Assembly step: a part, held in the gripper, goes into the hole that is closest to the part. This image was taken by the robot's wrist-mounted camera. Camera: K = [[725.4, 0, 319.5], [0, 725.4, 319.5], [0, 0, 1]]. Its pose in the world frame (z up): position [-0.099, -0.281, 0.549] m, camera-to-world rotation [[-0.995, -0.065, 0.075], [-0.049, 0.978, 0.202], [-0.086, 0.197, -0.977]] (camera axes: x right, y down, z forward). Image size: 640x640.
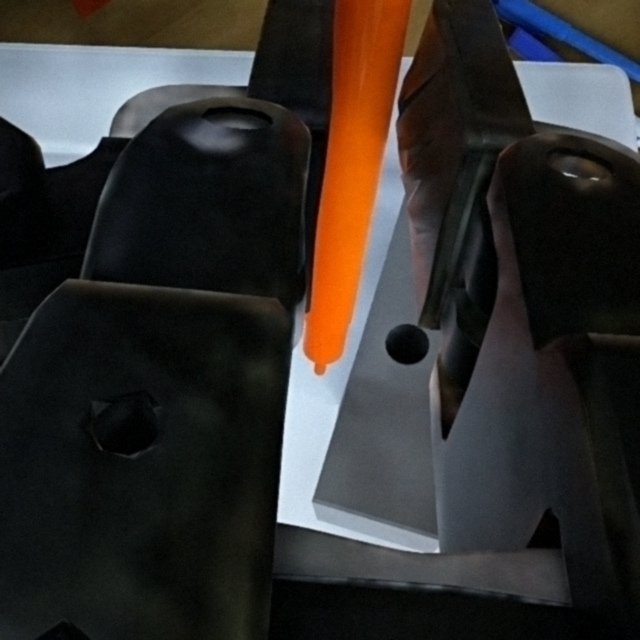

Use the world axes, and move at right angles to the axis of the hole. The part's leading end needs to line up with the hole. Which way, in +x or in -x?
-x
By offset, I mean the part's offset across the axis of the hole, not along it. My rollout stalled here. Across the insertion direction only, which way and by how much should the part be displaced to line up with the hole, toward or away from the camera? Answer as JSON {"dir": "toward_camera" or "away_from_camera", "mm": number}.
{"dir": "away_from_camera", "mm": 8}
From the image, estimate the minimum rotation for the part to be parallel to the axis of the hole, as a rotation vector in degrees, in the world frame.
[-13, 5, 3]
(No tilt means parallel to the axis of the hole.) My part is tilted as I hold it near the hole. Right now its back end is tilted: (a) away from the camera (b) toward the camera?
a
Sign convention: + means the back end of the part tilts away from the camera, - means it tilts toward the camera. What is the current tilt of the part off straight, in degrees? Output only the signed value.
+13
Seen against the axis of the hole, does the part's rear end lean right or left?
right
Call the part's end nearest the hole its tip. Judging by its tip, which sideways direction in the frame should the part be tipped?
Right
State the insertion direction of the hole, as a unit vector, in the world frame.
[0.00, 0.58, -0.82]
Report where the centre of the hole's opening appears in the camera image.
(407, 344)
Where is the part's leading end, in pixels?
(319, 373)
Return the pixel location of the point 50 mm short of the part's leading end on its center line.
(345, 195)
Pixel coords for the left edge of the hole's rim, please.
(385, 343)
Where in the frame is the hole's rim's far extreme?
(407, 323)
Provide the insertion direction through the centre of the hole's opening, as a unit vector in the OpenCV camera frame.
[0.04, 0.41, 0.91]
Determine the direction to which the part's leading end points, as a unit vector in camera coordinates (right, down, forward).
[-0.08, 0.59, 0.80]
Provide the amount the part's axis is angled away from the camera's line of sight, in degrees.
33°
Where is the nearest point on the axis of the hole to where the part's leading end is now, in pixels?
(408, 340)
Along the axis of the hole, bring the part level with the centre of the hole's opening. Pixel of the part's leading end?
(319, 376)
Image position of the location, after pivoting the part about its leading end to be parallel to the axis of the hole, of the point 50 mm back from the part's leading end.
(304, 254)
